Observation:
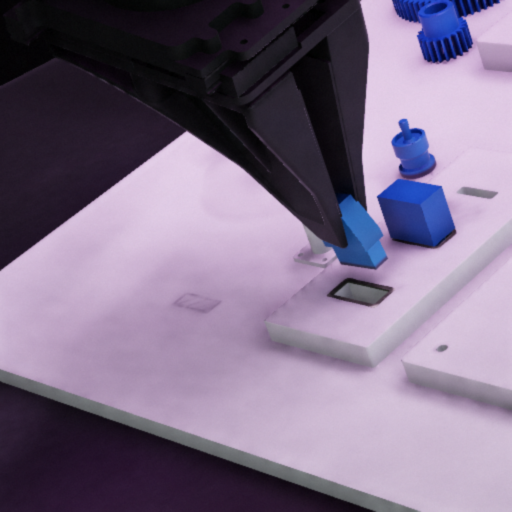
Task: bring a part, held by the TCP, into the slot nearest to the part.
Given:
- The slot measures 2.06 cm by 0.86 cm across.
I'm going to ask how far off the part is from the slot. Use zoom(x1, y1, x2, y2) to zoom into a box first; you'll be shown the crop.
zoom(300, 190, 430, 320)
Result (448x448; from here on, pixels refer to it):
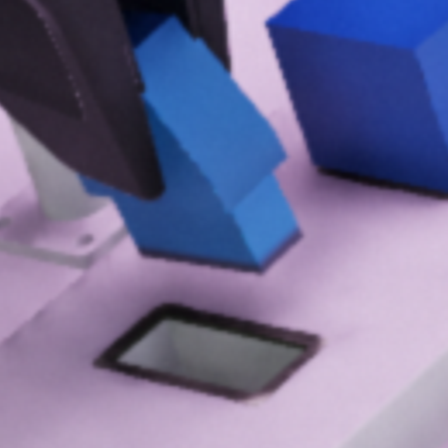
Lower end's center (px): (221, 246)
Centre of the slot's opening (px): (208, 352)
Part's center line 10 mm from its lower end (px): (181, 166)
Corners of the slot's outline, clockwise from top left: (108, 359), (163, 311), (311, 345), (255, 394)
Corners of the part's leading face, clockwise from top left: (140, 256), (181, 217), (304, 235), (262, 275)
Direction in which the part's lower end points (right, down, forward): [0.42, 0.80, 0.43]
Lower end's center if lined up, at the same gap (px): (193, 309)
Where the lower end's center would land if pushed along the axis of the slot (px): (236, 288)
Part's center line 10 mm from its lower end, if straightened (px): (192, 163)

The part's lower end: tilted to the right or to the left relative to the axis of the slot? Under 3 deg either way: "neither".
Right

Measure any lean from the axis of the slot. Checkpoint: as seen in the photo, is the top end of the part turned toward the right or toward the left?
left

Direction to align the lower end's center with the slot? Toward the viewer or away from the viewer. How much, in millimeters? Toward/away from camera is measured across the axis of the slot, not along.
10.2 mm toward

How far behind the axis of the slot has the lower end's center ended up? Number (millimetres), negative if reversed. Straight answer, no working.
10.2

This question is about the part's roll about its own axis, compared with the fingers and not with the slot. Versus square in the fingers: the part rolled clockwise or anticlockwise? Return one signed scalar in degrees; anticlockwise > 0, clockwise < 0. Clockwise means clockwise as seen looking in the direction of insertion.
-1

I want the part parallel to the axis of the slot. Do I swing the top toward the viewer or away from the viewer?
Toward

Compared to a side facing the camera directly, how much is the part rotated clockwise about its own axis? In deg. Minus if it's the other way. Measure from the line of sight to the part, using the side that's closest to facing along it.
-33
